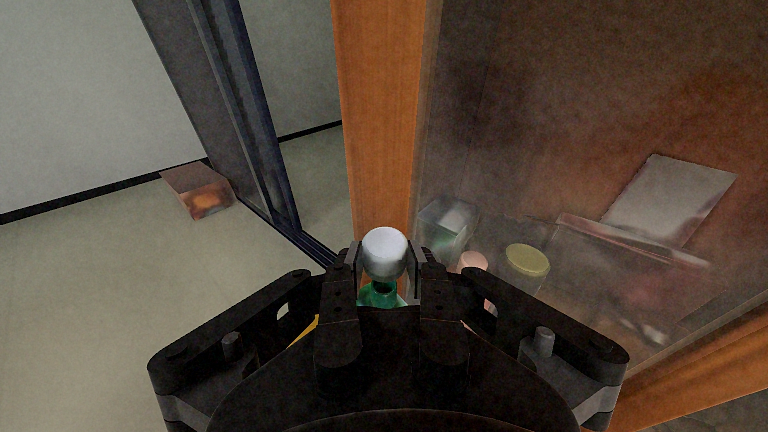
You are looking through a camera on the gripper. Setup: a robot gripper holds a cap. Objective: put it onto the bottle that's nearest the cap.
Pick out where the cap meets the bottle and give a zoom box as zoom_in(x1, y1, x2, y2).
zoom_in(330, 210, 460, 340)
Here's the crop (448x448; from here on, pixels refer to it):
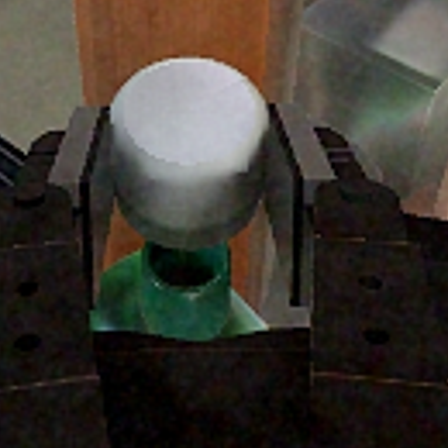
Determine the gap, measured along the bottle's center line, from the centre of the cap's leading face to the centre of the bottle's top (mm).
35.9
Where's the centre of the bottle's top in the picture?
[186, 255]
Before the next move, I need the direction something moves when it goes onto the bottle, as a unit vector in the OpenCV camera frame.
[0.00, 0.79, 0.61]
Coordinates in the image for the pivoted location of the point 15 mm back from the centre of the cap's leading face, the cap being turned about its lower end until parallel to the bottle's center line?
[188, 132]
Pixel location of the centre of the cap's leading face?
[188, 183]
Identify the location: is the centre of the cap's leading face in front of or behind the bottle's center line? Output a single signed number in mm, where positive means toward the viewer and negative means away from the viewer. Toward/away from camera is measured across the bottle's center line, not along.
8.1
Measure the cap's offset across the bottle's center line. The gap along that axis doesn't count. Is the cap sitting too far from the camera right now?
No
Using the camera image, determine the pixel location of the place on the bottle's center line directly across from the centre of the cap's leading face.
[187, 154]
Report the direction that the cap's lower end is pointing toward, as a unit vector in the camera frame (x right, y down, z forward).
[0.00, 0.72, 0.69]
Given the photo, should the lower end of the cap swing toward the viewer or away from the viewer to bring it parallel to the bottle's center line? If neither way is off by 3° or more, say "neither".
Toward
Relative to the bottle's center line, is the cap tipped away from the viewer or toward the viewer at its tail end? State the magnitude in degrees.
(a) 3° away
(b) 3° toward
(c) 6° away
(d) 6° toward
d
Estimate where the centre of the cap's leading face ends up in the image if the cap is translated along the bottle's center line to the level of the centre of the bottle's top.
[187, 284]
